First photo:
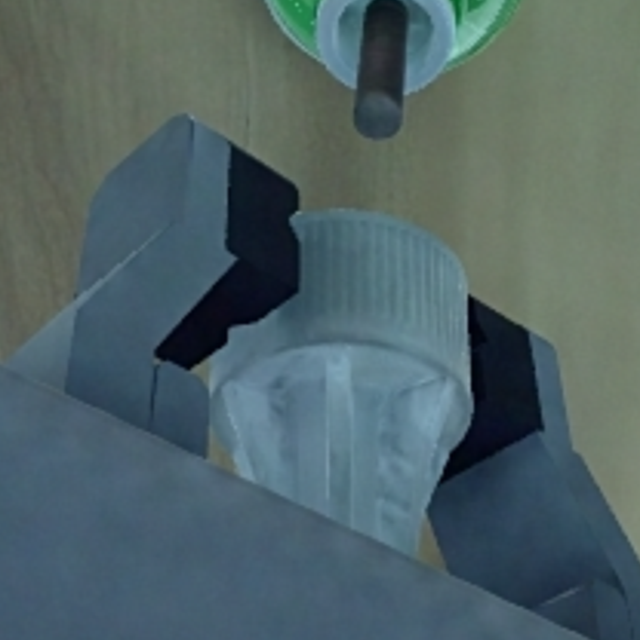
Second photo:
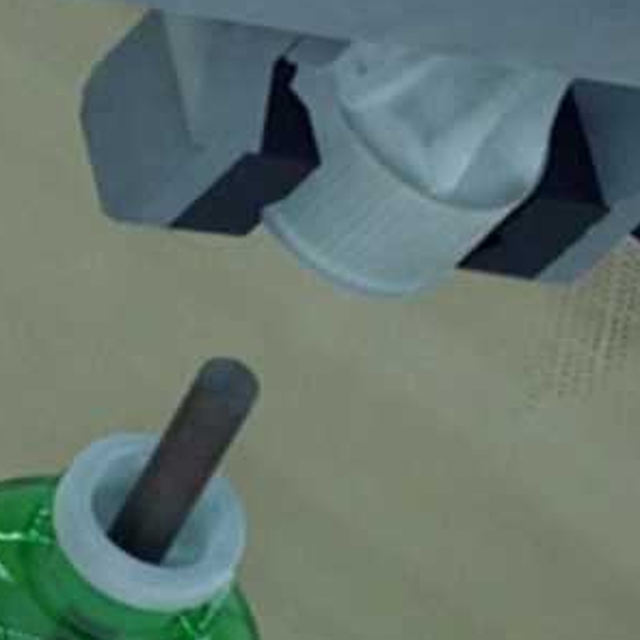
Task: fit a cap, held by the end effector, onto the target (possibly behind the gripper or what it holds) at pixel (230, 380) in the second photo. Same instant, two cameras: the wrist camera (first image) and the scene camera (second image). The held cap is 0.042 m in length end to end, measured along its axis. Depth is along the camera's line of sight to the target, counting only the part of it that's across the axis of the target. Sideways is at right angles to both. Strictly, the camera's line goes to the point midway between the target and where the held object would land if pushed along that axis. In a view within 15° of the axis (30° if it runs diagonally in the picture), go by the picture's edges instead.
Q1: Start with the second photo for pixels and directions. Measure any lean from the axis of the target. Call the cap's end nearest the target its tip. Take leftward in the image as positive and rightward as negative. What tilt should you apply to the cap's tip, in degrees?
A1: -13°

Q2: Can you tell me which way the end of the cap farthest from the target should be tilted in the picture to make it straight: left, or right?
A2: Left

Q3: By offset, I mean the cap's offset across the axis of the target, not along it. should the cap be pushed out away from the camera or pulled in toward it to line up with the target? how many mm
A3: pushed out away from the camera, 2.6 mm
